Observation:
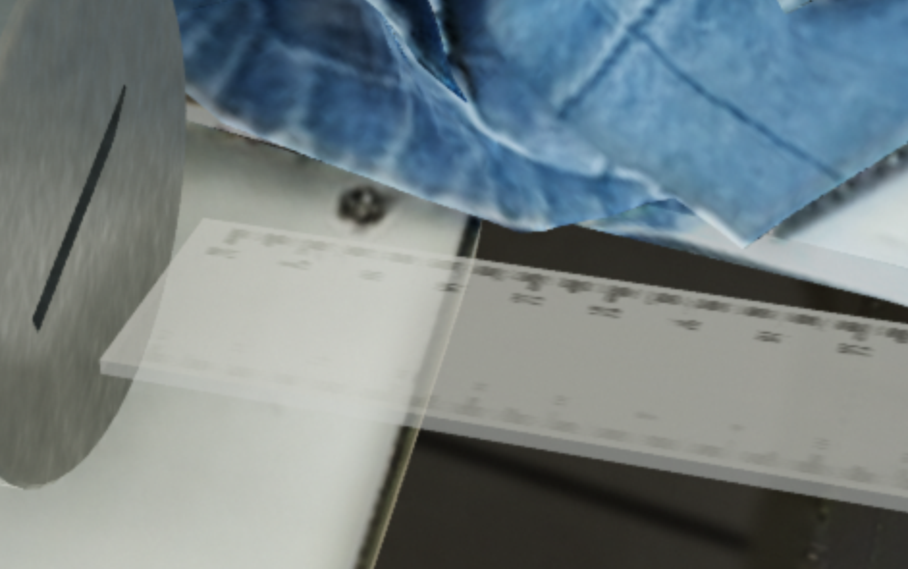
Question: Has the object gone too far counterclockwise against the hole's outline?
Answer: No

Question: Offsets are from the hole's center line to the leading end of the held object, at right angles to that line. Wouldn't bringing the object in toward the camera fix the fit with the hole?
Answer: Yes

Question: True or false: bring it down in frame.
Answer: False

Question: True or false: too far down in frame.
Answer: True
